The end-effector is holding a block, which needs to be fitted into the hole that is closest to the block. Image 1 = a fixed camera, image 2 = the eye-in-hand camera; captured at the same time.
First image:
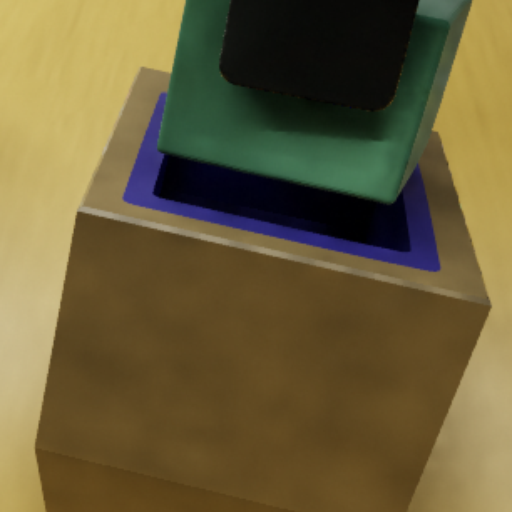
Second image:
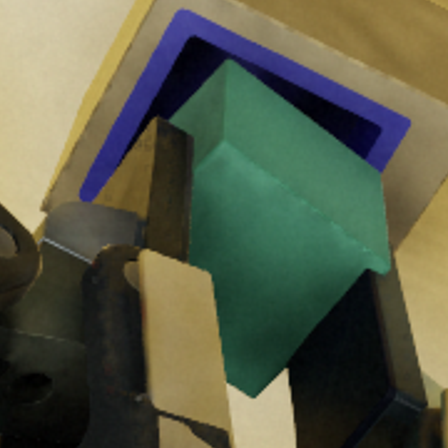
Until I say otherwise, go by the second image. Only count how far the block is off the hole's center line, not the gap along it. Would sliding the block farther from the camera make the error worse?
Yes

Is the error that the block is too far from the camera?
Yes
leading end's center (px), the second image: (244,180)
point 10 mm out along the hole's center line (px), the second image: (238,196)
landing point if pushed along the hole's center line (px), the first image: (293,169)

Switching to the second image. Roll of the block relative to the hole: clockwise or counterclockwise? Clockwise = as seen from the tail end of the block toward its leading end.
clockwise

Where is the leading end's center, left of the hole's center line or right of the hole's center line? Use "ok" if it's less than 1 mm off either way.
ok
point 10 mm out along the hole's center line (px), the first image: (302,108)

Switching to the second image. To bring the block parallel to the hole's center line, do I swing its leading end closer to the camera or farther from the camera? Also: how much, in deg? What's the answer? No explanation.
1° closer
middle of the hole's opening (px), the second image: (243,161)
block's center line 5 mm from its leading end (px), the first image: (305,119)
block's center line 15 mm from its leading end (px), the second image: (244,234)
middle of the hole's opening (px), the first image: (284,170)

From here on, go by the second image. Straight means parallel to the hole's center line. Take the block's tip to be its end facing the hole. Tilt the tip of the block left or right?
Right

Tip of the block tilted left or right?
Left
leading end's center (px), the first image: (298,151)
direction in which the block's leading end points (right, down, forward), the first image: [-0.14, 0.90, 0.42]
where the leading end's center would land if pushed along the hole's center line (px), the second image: (245,170)

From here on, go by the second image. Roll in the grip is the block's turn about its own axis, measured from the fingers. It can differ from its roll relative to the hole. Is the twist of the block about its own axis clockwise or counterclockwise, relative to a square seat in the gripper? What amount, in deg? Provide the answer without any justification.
8° clockwise

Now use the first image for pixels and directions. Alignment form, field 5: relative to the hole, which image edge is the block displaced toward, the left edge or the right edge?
Right edge

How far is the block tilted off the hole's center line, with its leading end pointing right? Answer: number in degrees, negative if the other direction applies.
3
